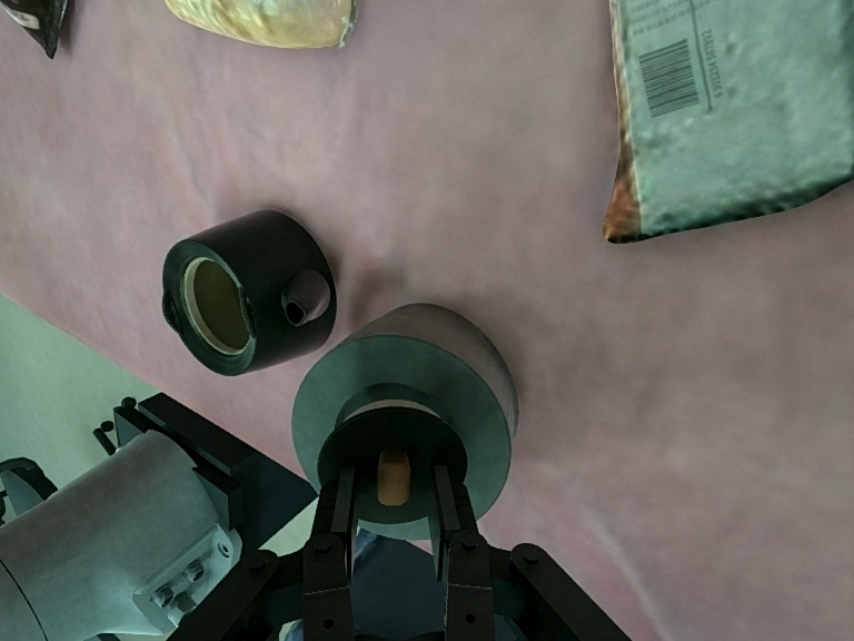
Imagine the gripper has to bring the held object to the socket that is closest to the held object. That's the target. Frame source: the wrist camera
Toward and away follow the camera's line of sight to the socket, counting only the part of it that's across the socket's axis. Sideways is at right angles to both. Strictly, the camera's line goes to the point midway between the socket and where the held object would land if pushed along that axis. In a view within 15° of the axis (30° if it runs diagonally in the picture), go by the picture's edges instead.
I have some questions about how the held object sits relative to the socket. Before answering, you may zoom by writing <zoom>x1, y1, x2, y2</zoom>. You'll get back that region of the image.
<zoom>300, 350, 570, 620</zoom>
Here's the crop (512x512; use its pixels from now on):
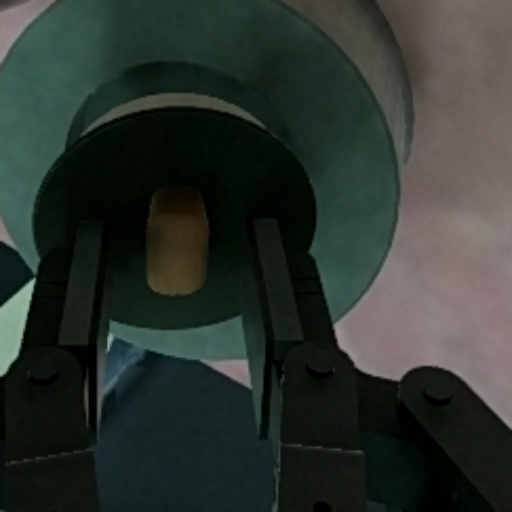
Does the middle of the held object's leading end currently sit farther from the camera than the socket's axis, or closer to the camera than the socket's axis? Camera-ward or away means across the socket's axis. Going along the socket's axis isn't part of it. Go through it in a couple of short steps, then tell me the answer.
Leading end at (175, 184), socket at (181, 177)
Gap along the axis ≈ 17.3 mm
Pushed straight in, it lands at (194, 148)
Its miss has a component of 31.9 px closer to the camera
Scale that way ≈ 3.58 px/mm
Offset = 31.9 / 3.58 = 8.9 mm
So: Closer
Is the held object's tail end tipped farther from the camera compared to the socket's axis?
Yes
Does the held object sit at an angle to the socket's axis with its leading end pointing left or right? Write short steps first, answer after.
Leading end at (175, 184)
20 mm back along its center line: (177, 249)
If it were straight, that would be at (148, 234)
The difference has a component of 32.2 px right
At about 4.91 px/mm, that's 32.2 / 4.91 = 6.6 mm
Its tail end leans asin(6.6 / 20) = 19° that way, so its leading end points left
So: Left
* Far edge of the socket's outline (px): (133, 268)
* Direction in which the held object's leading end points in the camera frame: [-0.08, -0.43, 0.90]
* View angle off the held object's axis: 40°
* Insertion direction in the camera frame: [0.21, -0.26, 0.94]
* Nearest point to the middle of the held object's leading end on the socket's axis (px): (161, 215)
